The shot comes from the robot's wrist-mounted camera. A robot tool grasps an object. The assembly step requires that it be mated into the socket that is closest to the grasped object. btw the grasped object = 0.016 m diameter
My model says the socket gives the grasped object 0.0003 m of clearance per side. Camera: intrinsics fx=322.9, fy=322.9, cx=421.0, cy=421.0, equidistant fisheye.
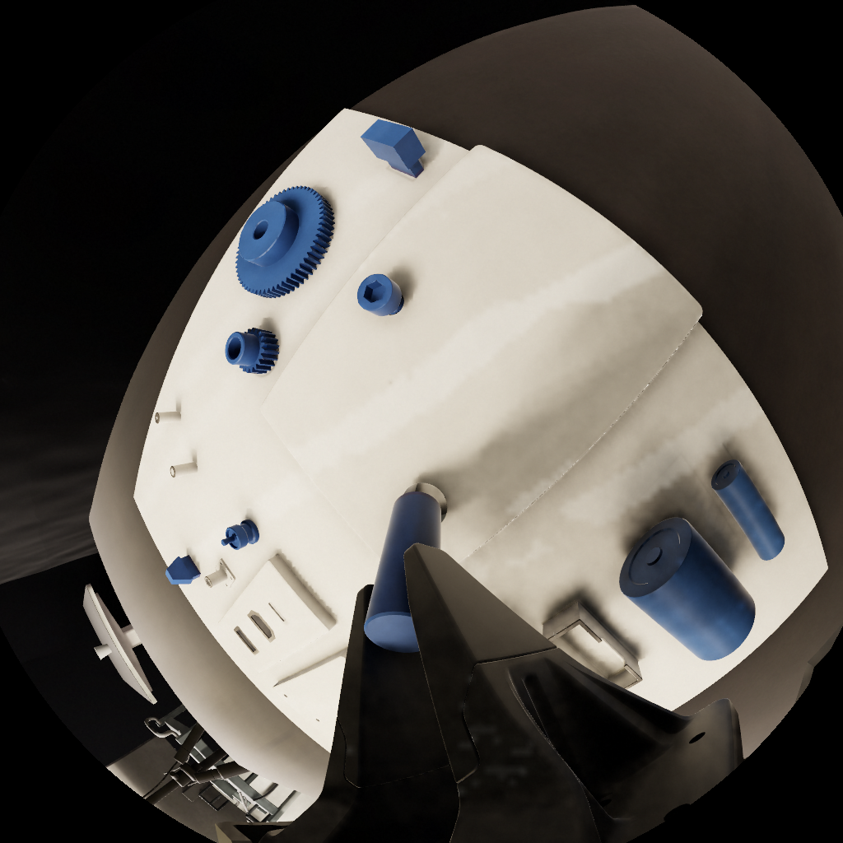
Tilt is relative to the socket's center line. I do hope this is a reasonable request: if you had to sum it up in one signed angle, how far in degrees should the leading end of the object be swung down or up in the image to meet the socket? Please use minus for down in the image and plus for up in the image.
-14°
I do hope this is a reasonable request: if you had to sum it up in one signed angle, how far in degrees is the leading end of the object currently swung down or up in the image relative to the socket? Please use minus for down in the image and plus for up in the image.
+14°
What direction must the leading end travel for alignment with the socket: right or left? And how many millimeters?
0.0 mm
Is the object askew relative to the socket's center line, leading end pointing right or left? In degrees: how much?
Left, 15°
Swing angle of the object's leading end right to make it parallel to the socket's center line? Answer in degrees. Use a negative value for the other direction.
15
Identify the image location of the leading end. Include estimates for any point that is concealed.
(416, 511)
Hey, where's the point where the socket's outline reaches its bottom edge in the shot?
(423, 528)
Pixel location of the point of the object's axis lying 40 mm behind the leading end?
(405, 604)
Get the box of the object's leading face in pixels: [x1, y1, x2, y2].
[393, 490, 441, 530]
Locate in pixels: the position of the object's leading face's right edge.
(441, 510)
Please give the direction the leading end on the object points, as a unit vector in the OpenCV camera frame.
[0.06, -0.31, 0.95]
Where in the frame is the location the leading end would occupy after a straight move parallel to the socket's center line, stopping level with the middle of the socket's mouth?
(423, 505)
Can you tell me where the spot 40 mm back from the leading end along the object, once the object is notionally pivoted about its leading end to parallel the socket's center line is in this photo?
(355, 565)
